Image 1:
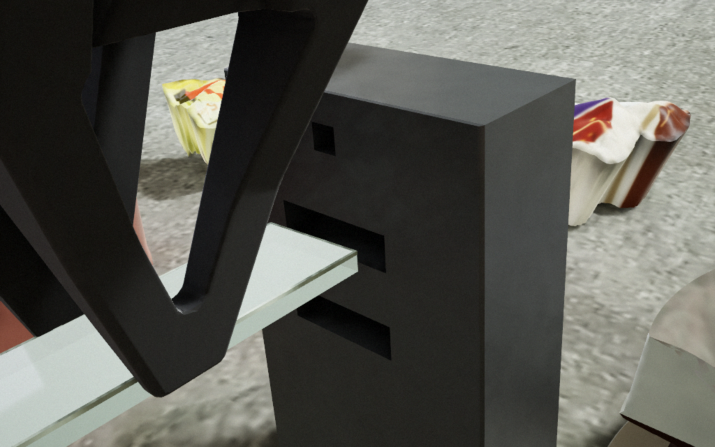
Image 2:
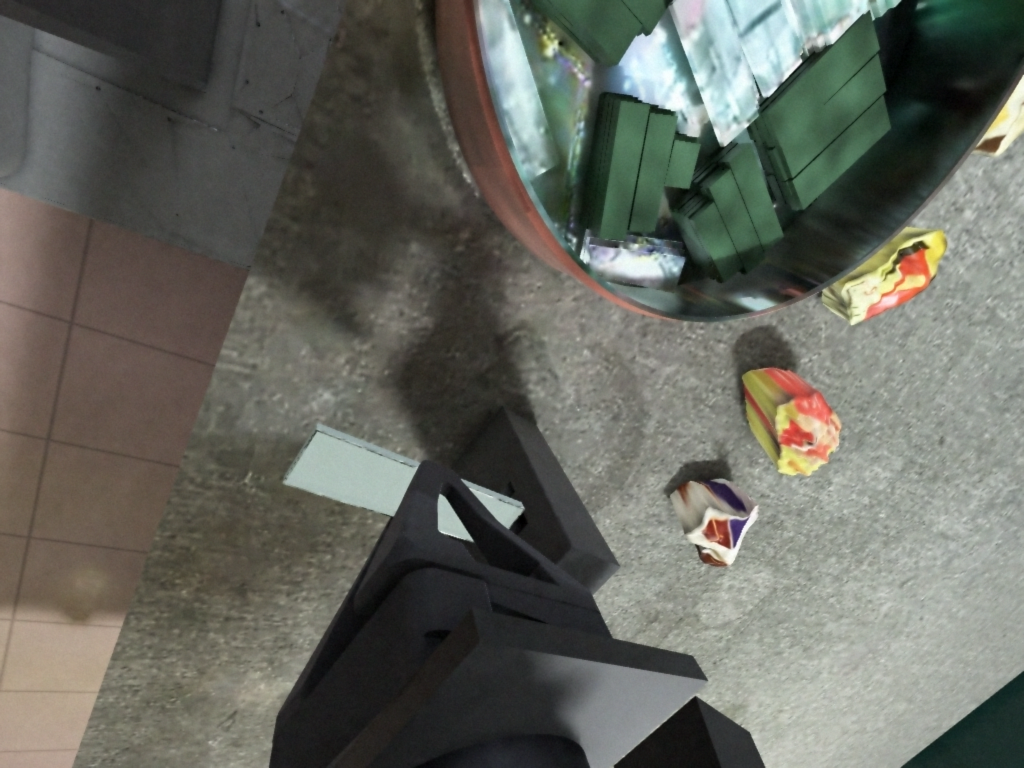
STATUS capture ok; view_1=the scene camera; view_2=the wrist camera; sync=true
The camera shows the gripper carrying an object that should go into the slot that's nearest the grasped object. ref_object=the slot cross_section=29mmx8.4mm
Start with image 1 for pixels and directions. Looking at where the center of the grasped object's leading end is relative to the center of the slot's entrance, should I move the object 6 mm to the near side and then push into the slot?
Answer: Not yet. Swing the object's rear end 3 degrees to the far side, pivoting on its leading end. Then make that move, and guide it straight in.
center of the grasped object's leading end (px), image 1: (313, 245)
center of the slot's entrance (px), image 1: (332, 235)
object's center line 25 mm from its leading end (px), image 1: (222, 294)
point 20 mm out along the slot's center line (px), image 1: (259, 274)
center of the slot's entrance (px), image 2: (505, 538)
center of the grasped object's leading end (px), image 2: (507, 525)
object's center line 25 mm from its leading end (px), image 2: (463, 510)
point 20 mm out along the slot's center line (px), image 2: (471, 525)
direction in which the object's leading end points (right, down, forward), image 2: [0.76, 0.43, 0.49]
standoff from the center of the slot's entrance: 2 mm
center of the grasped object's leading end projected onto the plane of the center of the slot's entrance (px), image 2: (510, 526)
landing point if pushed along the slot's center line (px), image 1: (318, 242)
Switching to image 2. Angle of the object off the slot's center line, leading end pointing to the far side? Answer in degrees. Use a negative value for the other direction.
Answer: 0
